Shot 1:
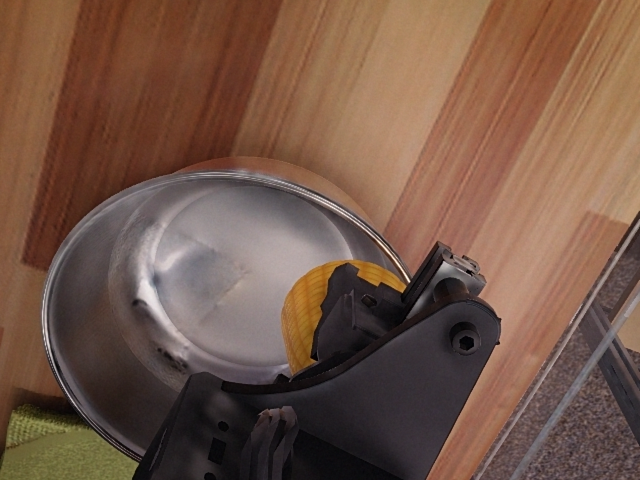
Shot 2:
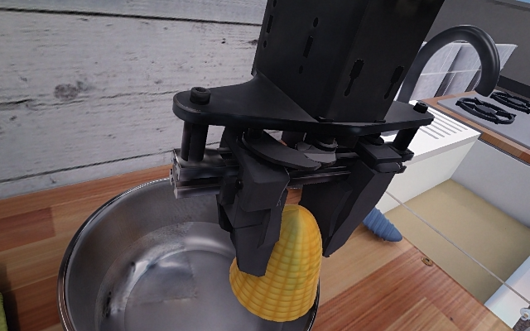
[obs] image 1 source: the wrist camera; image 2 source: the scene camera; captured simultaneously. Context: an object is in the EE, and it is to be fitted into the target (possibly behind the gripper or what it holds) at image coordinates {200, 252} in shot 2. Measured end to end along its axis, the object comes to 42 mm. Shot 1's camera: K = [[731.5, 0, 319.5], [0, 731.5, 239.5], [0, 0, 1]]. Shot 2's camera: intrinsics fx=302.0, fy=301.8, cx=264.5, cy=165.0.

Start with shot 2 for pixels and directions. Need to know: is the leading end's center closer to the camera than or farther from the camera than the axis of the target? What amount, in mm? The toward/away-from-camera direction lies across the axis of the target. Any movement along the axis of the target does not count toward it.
Closer, 7.4 mm
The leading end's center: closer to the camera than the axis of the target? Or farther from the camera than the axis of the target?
Closer
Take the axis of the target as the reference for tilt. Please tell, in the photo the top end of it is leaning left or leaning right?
right
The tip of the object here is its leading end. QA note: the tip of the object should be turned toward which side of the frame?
Right
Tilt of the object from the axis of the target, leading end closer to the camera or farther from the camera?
Closer
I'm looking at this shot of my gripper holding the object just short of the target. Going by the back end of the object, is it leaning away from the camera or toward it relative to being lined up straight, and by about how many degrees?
Away from the camera, 4.1°
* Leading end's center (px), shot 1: (349, 323)
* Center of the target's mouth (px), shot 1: (234, 349)
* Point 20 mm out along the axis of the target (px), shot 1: (222, 389)
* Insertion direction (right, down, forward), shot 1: [0.06, -0.41, 0.91]
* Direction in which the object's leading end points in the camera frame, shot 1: [0.05, -0.34, 0.94]
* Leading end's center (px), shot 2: (273, 278)
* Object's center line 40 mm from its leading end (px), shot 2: (298, 213)
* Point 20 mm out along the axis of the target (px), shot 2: (202, 223)
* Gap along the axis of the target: 1.7 mm
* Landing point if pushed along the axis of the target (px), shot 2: (272, 280)
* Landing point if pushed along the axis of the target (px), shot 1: (349, 321)
